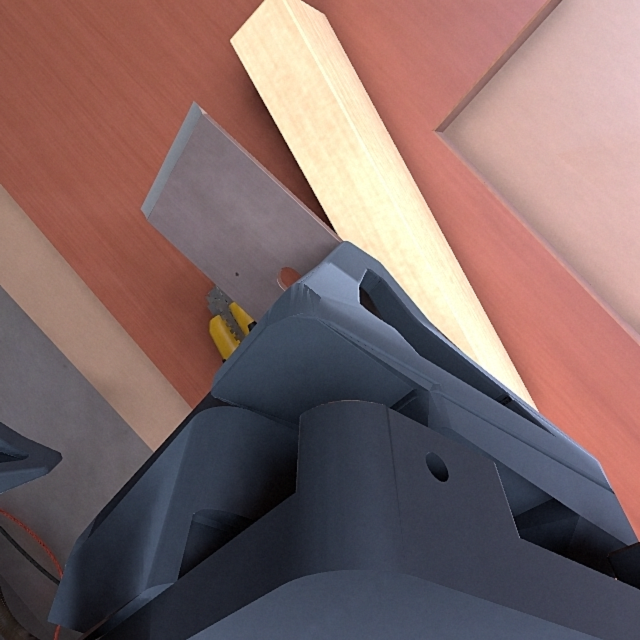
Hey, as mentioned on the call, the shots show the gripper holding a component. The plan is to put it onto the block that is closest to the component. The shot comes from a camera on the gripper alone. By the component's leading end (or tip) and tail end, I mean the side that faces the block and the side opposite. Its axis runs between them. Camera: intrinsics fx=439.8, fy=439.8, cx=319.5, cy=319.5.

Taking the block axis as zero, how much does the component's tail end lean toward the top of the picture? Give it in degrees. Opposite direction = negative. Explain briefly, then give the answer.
Leading end at (354, 335)
10 mm back along its center line: (345, 348)
If it were straight, that would be at (341, 346)
The difference has a component of 1.9 px toward the bottom of the picture
At about 2.97 px/mm, that's 1.9 / 2.97 = 0.6 mm
Its tail end leans asin(0.6 / 10) = 3° that way, so its leading end points toward the top of the picture
So: -3
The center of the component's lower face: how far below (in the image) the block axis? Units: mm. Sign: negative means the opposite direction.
-5.5
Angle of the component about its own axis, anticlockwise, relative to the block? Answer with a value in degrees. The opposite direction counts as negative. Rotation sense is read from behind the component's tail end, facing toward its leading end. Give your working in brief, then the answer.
Across its leading end, its midline runs from (165, 159) to (541, 509)
Matched to the block, that would run from (205, 102) to (477, 528)
So it's rolled about 16° anticlockwise
So: 16
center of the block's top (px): (421, 321)
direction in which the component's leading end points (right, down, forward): [0.35, -0.39, 0.85]
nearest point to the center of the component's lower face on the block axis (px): (392, 358)
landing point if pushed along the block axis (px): (389, 303)
